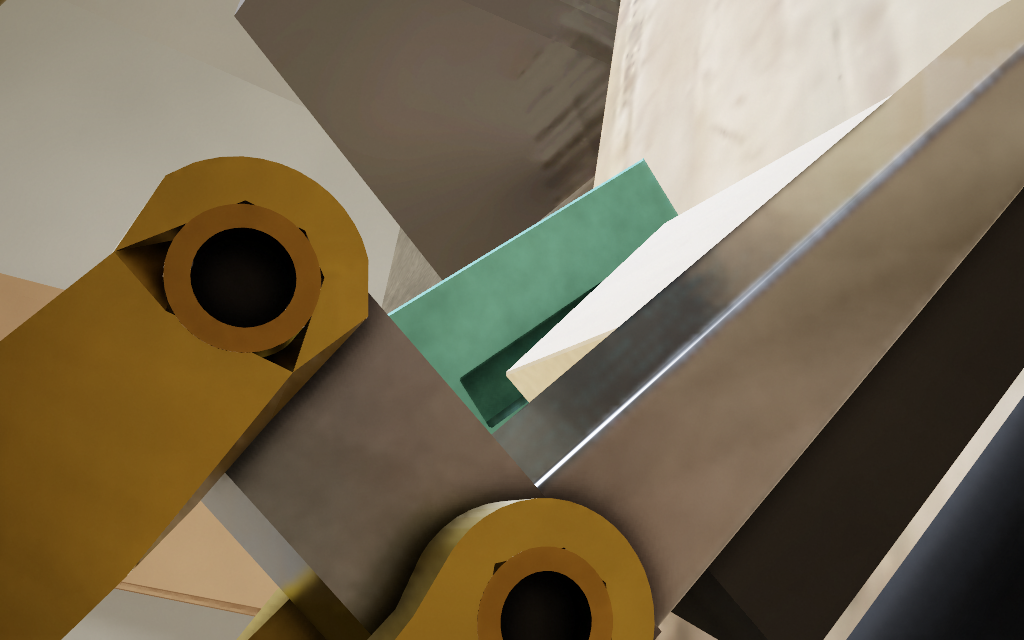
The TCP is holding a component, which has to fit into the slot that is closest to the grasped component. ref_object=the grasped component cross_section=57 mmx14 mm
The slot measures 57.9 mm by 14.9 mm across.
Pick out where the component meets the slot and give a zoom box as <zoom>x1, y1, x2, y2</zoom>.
<zoom>360, 100, 760, 500</zoom>
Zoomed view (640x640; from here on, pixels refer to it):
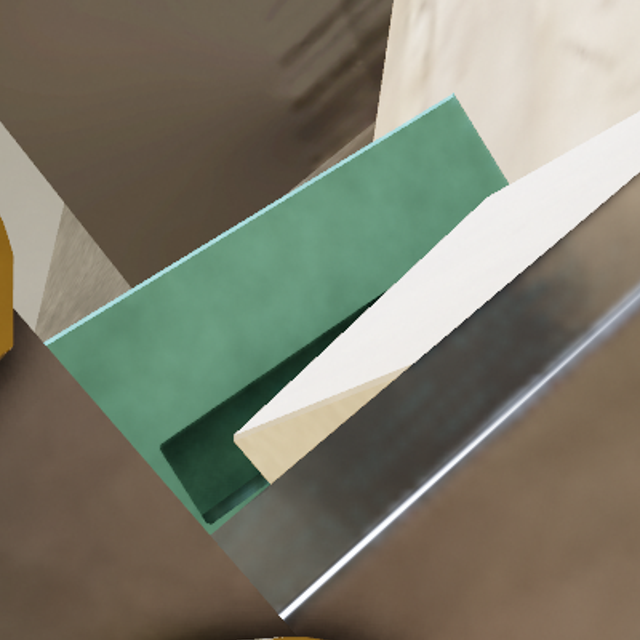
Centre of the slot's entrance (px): (313, 394)
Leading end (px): (395, 348)
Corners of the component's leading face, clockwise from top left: (229, 438), (488, 196), (545, 266), (294, 514)
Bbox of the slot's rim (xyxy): [157, 275, 452, 526]
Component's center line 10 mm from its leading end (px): (426, 335)
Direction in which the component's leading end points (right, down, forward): [-0.34, 0.18, 0.92]
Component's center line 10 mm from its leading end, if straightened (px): (433, 332)
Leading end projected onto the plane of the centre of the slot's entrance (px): (289, 394)
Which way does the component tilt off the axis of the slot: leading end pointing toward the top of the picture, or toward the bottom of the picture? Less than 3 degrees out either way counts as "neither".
neither
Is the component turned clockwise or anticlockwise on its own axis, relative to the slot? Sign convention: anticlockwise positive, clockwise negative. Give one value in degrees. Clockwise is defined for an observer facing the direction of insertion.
8
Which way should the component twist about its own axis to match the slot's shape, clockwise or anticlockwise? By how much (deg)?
Clockwise, 8 degrees
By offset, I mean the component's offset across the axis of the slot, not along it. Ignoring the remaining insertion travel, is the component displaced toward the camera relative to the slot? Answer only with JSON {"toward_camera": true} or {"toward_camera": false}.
{"toward_camera": true}
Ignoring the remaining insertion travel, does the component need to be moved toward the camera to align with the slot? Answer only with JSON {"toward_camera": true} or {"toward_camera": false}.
{"toward_camera": false}
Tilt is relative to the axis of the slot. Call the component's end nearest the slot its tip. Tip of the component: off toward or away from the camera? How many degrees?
Away, 7°
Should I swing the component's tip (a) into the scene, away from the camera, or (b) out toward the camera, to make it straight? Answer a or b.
b
